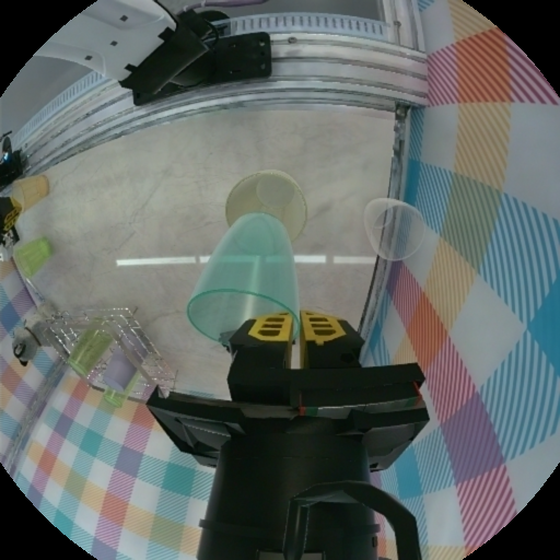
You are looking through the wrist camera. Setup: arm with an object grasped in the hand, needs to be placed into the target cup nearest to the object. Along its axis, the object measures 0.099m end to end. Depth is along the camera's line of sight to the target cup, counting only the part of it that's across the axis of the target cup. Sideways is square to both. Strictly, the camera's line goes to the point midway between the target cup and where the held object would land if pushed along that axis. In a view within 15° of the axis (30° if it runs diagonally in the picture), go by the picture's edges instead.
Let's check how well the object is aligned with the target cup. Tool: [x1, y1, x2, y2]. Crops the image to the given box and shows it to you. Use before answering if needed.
[150, 170, 380, 400]
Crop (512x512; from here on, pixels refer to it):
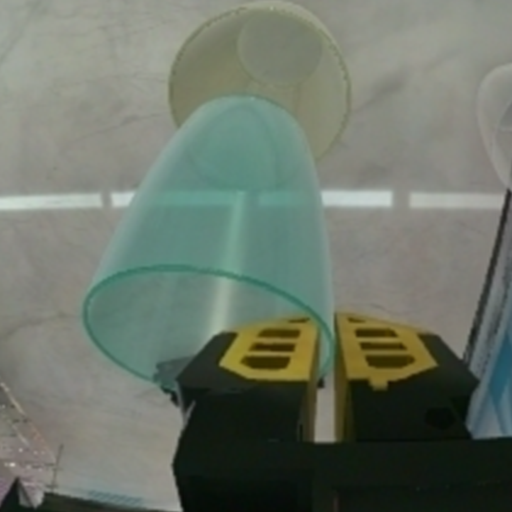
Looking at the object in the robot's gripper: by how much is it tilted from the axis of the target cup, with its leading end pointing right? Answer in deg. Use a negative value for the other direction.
-5
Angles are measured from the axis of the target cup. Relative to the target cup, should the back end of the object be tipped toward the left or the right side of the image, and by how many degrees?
Toward the left side, 5 degrees
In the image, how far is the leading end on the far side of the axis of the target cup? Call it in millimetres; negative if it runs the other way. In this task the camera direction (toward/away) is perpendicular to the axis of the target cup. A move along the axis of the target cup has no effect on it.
18
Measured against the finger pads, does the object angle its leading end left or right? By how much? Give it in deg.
Right, 1°
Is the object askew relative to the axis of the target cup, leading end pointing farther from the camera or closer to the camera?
Closer
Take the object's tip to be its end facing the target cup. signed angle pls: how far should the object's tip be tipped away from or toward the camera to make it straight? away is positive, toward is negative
+15°
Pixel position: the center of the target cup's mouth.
[257, 98]
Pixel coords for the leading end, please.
[245, 143]
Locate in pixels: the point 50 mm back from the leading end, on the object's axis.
[227, 229]
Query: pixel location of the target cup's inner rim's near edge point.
[290, 17]
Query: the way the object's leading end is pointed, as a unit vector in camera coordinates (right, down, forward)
[0.06, -0.76, 0.65]
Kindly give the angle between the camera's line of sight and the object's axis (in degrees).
39°
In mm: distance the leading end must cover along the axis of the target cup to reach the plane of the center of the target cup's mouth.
Can't tell exactly at this size: roughly 0 to 14 mm. A closer look would help.
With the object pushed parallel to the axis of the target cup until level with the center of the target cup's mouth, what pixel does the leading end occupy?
[248, 135]
